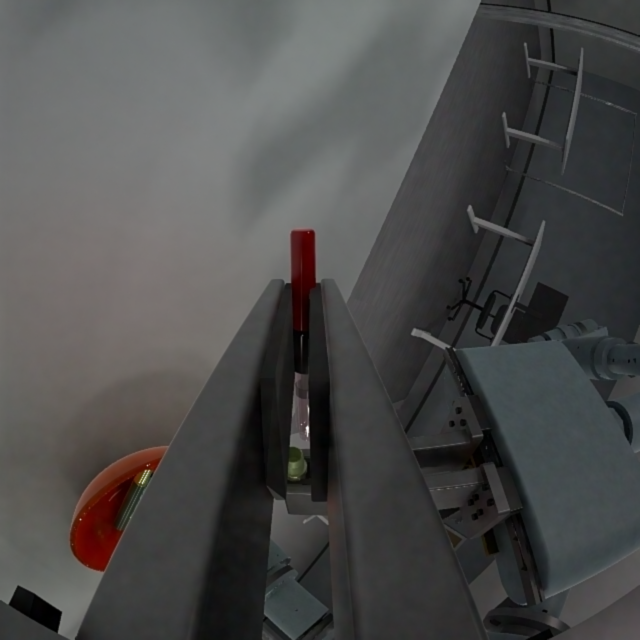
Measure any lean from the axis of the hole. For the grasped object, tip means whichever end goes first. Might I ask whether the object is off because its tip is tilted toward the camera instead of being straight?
Yes
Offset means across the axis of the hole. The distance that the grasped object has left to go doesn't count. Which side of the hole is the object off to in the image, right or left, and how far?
Right, 6 mm
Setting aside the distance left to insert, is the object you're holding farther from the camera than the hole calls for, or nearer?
Nearer
